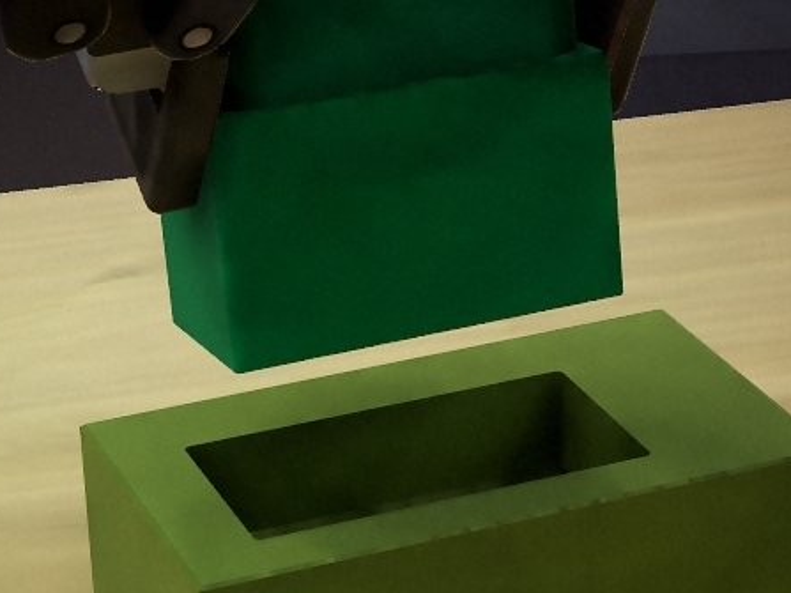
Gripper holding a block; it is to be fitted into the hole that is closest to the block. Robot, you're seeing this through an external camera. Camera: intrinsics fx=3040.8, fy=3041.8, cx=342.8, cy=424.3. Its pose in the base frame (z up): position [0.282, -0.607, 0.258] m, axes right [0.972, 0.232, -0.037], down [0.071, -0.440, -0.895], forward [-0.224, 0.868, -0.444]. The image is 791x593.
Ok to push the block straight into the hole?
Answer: No. Tilt the block's tail end 3 degrees to the right and 7 degrees nearer to the camera, pivoting on its bottom. Shift the block 2.3 mm to the right and 1.8 mm further from the camera. Then guide it straight in.
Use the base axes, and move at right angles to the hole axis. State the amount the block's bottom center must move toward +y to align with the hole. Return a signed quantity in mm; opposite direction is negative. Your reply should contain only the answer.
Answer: 2.3
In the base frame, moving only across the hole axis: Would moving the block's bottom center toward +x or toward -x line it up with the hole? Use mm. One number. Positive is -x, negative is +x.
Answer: -1.8
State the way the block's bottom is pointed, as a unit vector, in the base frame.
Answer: [0.08, -0.11, -0.99]
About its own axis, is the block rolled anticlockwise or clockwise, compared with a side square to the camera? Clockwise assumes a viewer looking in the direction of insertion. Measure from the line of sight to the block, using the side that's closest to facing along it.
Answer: anticlockwise
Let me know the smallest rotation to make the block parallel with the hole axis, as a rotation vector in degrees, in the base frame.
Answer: [6, 5, 0]
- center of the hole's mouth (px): [415, 451]
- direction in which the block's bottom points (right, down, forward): [0.09, 0.94, 0.33]
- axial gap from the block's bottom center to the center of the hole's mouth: 25.4 mm
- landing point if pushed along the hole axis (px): [401, 456]
